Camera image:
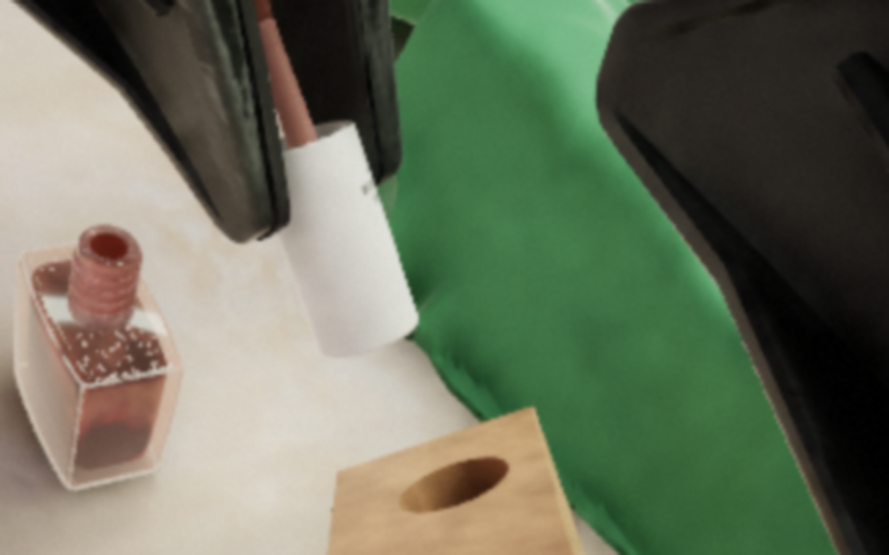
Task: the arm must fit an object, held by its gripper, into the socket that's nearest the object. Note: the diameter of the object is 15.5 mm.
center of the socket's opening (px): (453, 484)
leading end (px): (370, 338)
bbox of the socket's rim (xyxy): [398, 457, 509, 512]
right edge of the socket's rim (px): (508, 464)
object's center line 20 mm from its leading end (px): (326, 212)
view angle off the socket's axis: 70°
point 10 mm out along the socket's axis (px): (431, 424)
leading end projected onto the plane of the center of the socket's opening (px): (426, 486)
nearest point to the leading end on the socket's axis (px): (397, 334)
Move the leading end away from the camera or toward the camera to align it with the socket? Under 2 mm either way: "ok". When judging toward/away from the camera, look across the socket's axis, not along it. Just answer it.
toward
